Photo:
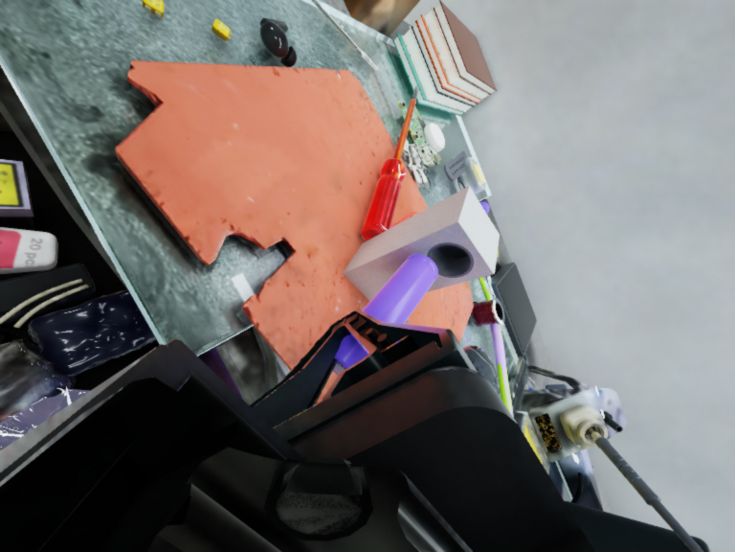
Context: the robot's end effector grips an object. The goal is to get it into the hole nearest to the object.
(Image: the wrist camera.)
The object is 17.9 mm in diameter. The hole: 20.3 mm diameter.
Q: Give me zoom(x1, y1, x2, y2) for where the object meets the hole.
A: zoom(370, 200, 510, 340)
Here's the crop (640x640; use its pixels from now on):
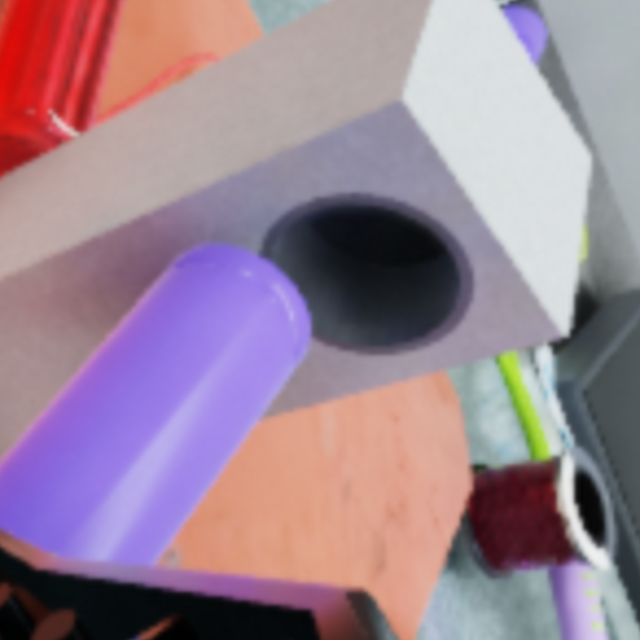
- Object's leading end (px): (240, 305)
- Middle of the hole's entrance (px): (362, 278)
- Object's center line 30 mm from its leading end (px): (102, 480)
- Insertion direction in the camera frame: [0.39, -0.67, 0.63]
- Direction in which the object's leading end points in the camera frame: [0.58, -0.60, 0.55]
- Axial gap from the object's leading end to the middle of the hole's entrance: 4 mm
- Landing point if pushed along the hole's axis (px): (250, 280)
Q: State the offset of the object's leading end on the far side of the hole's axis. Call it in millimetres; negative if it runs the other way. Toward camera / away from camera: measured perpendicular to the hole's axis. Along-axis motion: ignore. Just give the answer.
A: 5
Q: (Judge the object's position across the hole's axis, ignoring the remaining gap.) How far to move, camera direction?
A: 5 mm toward the camera.
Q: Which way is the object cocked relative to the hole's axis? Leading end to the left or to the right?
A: Right
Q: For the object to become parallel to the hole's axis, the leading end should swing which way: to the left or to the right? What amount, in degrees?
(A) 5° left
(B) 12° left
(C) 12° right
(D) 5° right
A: B
